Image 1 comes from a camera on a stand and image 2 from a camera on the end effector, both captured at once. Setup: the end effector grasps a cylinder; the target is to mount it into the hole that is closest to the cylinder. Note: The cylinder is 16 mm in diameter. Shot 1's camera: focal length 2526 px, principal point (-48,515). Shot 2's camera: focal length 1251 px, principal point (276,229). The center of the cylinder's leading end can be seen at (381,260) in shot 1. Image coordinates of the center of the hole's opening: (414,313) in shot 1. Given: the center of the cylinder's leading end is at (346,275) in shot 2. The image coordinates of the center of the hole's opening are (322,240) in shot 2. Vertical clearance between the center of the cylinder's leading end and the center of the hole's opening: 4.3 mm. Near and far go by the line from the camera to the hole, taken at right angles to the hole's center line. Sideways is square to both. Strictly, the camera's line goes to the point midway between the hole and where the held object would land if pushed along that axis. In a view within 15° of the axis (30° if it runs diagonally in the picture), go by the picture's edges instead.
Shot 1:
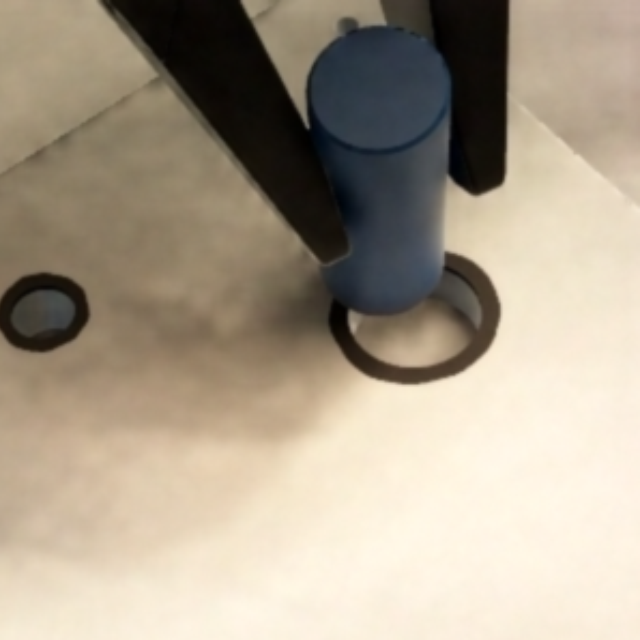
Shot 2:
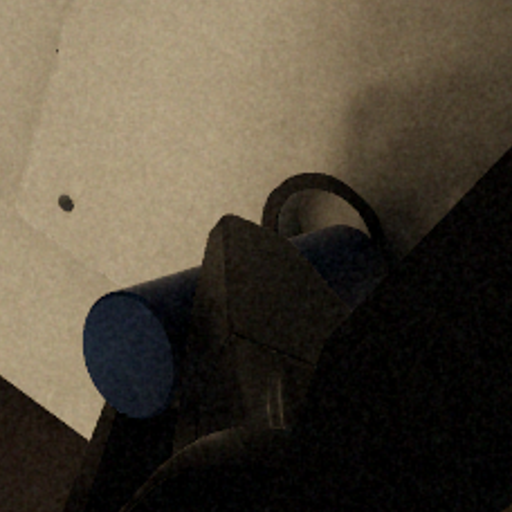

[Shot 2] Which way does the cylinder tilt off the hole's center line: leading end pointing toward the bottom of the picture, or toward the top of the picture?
Down
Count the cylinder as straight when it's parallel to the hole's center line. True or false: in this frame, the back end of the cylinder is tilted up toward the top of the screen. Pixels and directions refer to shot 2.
True
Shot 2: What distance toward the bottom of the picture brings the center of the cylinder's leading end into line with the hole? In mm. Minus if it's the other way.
-6.6
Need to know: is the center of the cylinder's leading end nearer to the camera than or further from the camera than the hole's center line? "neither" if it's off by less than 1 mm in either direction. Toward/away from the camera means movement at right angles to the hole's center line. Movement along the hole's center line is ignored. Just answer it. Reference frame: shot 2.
Nearer
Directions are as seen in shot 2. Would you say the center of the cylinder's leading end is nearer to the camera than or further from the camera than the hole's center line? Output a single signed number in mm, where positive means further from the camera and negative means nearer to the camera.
-2.0
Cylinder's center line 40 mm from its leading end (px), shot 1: (378,123)
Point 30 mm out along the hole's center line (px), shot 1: (410,165)
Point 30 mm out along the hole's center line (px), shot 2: (224,327)
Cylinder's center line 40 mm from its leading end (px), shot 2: (175,338)
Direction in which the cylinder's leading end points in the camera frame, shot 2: [0.59, -0.17, 0.79]
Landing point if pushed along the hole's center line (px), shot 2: (358,264)
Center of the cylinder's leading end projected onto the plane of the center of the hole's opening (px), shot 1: (382,280)
